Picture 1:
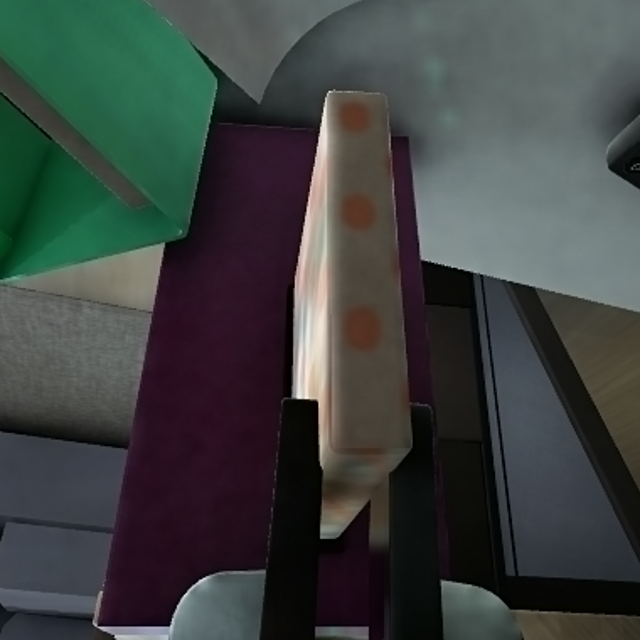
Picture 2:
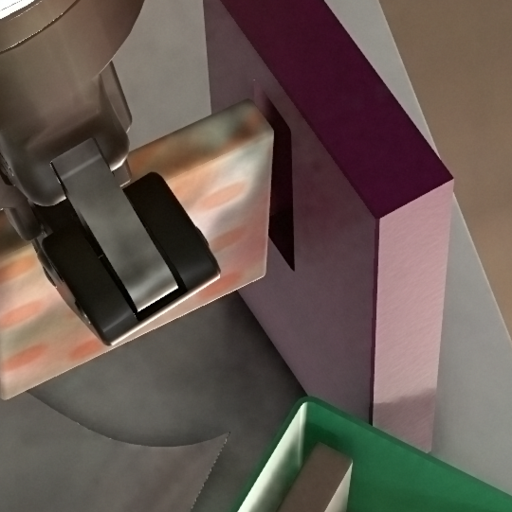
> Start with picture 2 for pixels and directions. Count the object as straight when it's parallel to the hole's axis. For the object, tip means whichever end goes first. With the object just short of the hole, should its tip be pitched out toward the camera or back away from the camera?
Out toward the camera
